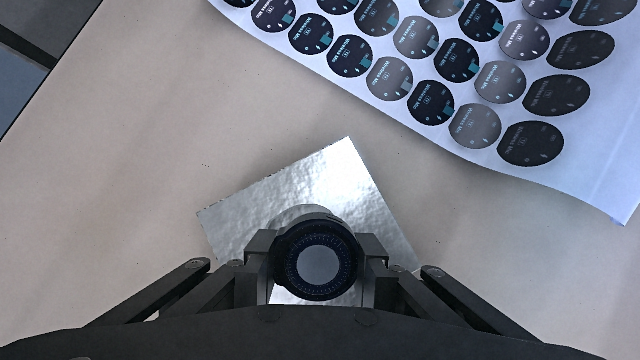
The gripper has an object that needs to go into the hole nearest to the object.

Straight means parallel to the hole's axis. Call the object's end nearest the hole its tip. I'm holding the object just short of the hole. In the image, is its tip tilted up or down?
Up
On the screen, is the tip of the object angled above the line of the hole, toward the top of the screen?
Yes
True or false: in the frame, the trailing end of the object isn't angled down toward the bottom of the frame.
False
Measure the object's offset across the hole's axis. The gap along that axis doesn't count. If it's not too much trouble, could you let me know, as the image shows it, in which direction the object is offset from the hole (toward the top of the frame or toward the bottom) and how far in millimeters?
Toward the bottom of the frame, 2 mm
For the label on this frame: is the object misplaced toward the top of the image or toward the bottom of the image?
Bottom
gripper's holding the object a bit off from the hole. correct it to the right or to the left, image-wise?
to the left
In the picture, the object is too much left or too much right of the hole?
Too much right
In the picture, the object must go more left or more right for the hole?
More left
